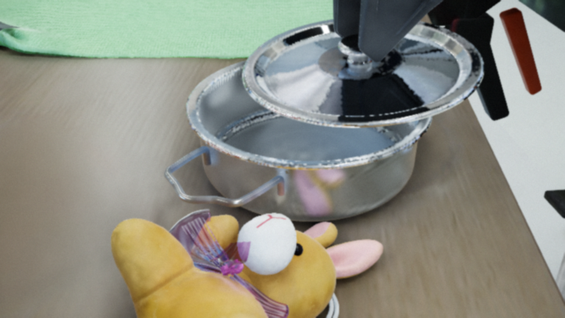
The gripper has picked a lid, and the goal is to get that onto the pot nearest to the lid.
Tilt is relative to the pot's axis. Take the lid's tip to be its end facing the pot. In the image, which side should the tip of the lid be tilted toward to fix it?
Left
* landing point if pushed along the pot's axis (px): [359, 84]
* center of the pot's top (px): [308, 99]
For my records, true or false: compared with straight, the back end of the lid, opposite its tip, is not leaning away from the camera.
True
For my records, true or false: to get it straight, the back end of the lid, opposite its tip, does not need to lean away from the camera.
False
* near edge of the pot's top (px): [300, 166]
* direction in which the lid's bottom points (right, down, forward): [0.09, 0.82, 0.57]
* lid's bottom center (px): [360, 69]
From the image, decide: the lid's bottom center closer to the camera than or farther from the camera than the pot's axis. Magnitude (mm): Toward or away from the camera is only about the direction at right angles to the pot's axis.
farther, 15.0 mm
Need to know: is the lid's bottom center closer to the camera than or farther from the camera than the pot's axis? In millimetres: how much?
farther, 15.0 mm
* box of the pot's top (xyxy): [184, 52, 433, 166]
